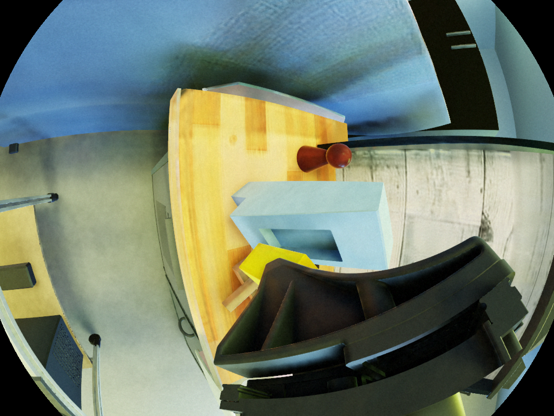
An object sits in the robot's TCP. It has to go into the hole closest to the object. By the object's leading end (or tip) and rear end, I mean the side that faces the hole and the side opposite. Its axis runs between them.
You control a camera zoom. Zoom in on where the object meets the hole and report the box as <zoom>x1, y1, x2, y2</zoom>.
<zoom>220, 160, 370, 310</zoom>
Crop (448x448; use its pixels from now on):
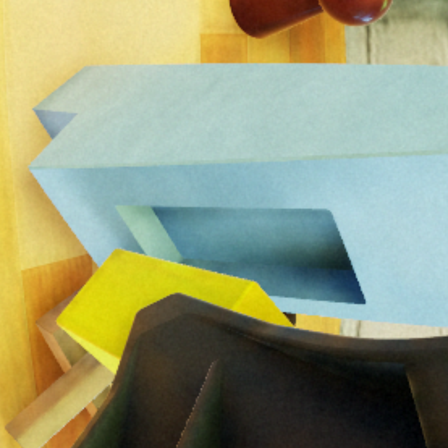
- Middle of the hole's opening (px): [233, 253]
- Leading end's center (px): [207, 295]
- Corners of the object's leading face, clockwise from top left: [115, 245], [256, 279], [319, 353], [174, 306]
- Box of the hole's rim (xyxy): [113, 205, 367, 305]
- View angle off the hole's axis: 57.4 degrees
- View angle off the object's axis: 74.7 degrees
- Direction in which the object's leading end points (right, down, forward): [0.59, -0.69, 0.41]
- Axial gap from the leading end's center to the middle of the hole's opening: 7.4 mm
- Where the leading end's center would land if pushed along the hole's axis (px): [220, 274]
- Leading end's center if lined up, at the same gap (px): [220, 276]

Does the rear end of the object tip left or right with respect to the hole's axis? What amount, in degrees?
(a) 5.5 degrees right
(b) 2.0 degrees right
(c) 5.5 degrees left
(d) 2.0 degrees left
c

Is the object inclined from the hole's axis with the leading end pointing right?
Yes

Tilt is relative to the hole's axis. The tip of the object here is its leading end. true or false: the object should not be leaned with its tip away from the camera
false

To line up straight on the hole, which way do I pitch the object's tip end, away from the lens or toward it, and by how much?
Away from the lens, 12.6°

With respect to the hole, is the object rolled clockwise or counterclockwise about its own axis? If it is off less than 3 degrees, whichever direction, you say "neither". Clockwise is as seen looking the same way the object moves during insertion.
Counterclockwise

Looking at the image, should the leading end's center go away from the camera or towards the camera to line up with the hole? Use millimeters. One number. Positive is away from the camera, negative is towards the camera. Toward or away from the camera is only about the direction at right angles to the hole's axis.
-12.0

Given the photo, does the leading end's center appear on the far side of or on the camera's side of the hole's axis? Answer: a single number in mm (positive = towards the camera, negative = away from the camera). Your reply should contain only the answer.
-12.0
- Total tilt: 13.7 degrees
